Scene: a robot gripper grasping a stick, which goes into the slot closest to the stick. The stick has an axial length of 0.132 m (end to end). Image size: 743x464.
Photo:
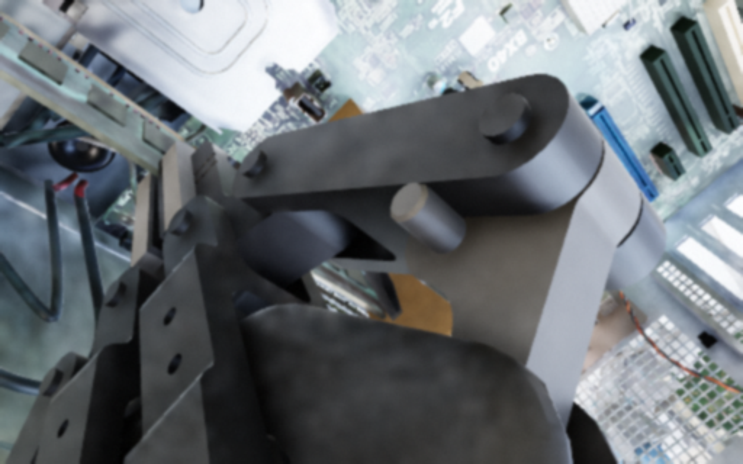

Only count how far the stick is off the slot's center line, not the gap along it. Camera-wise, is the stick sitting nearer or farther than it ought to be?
nearer

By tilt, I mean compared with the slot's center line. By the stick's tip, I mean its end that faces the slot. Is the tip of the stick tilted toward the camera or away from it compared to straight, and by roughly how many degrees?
Toward the camera, 2°

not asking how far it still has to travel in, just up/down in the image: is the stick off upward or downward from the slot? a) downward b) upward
a

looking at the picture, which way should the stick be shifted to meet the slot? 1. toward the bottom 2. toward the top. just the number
2
